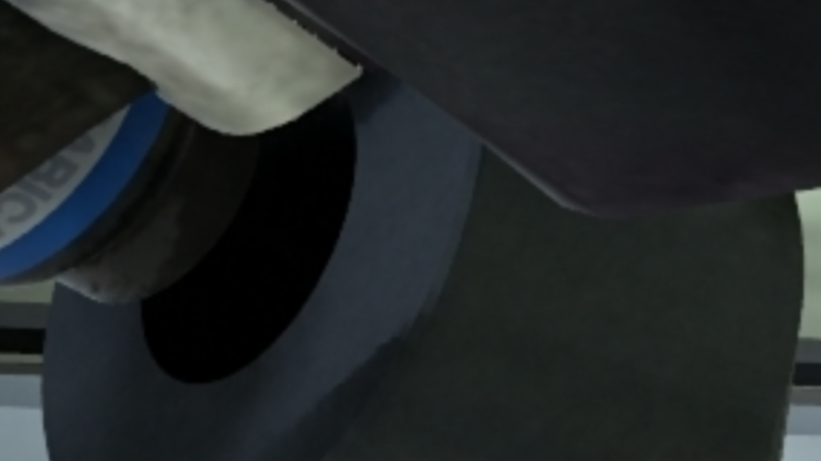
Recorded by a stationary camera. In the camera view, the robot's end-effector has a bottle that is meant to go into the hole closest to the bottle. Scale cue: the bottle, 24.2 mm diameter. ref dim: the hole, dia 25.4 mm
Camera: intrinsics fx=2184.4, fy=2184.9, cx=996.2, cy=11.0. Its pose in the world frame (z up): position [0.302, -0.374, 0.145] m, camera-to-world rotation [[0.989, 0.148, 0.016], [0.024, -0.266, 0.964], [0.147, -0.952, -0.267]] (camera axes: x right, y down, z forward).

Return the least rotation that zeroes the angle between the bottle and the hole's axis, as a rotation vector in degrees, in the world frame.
[4, -8, -5]

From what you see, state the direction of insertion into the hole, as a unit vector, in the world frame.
[0.65, 0.59, -0.47]

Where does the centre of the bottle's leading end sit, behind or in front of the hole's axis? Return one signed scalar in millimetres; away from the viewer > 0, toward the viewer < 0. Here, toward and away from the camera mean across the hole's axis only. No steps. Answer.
-2

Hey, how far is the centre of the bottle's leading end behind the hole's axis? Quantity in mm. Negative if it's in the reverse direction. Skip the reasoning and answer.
-2

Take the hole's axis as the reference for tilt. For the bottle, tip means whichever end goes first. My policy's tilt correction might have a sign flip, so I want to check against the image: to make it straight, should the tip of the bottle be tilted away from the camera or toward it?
The tip should be tilted toward the camera.

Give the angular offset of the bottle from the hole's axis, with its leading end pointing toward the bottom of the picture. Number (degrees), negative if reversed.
8

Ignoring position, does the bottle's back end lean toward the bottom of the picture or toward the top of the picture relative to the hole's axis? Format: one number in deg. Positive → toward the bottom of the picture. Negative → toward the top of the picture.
-8

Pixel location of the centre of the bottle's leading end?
[161, 188]

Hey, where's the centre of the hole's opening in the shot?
[245, 221]

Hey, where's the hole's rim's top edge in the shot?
[314, 69]

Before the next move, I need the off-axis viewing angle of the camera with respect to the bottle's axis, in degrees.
55°

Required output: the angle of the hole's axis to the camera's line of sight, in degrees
59°

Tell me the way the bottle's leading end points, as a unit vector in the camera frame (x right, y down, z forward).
[0.45, 0.49, 0.75]

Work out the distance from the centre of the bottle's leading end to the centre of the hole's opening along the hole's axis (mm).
9 mm

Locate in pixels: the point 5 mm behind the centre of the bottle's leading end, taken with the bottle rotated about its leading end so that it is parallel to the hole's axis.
[101, 165]

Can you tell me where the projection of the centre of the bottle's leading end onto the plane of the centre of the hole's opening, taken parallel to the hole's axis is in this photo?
[258, 225]
